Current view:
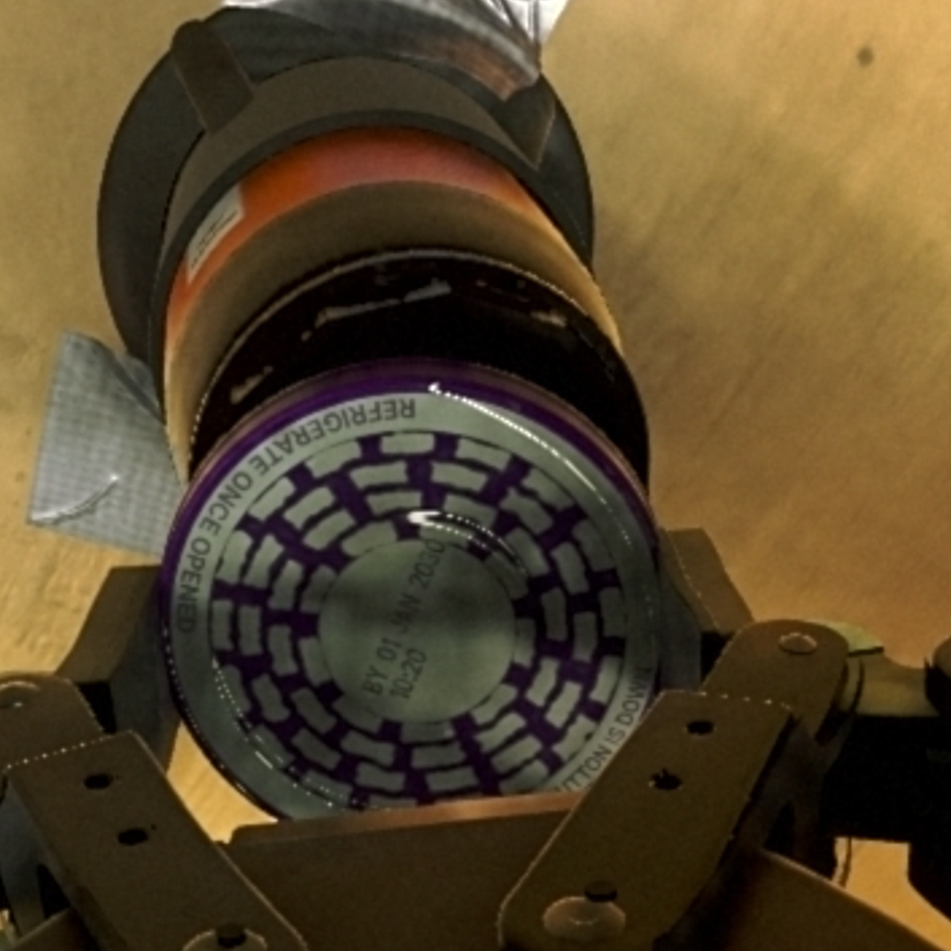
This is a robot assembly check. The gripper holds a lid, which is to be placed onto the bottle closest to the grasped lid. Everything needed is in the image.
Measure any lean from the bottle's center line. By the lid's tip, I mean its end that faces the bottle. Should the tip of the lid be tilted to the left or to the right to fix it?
The tip should be tilted to the left.
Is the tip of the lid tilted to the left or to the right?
The tip is tilted to the right.
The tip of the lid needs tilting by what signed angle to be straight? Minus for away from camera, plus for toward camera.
+10°
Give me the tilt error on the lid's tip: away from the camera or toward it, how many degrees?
Away from the camera, 10°
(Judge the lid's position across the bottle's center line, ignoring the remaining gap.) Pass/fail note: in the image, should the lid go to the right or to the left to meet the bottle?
To the right
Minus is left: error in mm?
-6 mm
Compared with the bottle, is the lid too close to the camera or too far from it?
Too far
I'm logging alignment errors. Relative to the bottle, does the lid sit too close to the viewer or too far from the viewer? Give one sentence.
It sits too far from the viewer.
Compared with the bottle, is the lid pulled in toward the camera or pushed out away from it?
Pushed out
